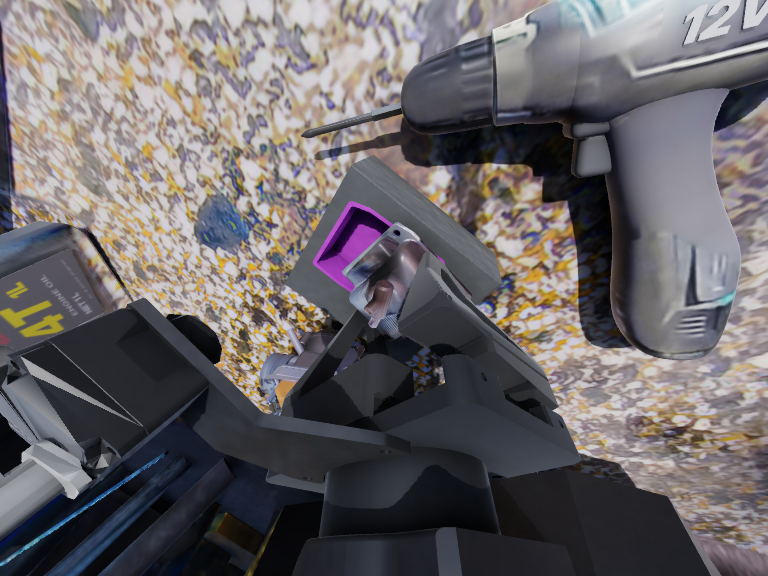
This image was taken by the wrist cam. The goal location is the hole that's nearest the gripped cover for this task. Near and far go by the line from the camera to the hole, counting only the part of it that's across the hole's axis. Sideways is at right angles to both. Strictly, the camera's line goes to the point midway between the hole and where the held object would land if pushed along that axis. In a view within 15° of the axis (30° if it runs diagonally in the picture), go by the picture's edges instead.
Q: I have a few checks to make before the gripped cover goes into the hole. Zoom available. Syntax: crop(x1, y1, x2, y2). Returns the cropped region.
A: crop(290, 60, 600, 370)
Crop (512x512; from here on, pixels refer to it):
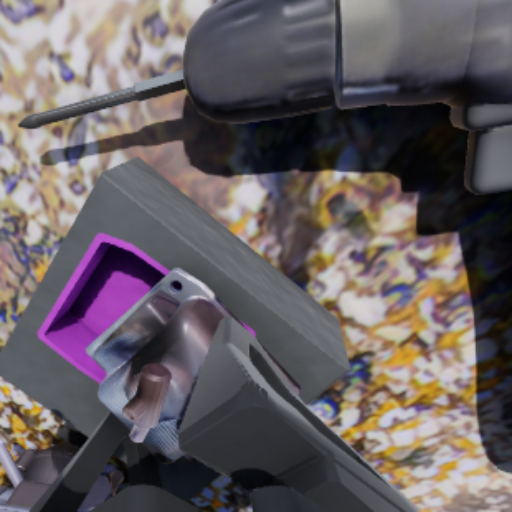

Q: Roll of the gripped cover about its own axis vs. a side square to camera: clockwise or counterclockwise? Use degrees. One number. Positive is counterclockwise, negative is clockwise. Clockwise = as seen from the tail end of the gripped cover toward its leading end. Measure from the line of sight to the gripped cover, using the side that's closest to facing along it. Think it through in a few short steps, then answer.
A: Across its leading end, its midline runs from [134, 304] to [244, 427]
Square to the camera, that would run from [116, 330] to [267, 406]
So it's rolled about 24° clockwise
Answer: -24

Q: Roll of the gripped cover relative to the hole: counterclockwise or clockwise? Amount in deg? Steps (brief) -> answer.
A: Across its leading end, its midline runs from [134, 304] to [244, 427]
Matched to the hole, that would run from [125, 314] to [255, 420]
So it's rolled about 10° clockwise
Answer: Clockwise, 10 deg

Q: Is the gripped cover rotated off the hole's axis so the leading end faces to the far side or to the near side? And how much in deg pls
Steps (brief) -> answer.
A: If it were straight, the gripped cover would be seen about 32° from end-on
It's seen about 29° from end-on
Its tail end leans 32 - 29 = 3° to the near side, so its leading end points to the far side
Answer: Far side, 3 deg

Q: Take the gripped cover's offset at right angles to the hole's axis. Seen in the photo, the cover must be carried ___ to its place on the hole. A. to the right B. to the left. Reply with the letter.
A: B

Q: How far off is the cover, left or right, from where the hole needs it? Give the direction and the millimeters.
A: 23.9 mm right
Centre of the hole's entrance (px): [140, 337]
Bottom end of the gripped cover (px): [191, 368]
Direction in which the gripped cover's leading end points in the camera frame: [0.29, -0.45, 0.84]
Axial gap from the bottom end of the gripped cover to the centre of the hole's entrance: 9.1 mm
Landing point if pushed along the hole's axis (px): [194, 357]
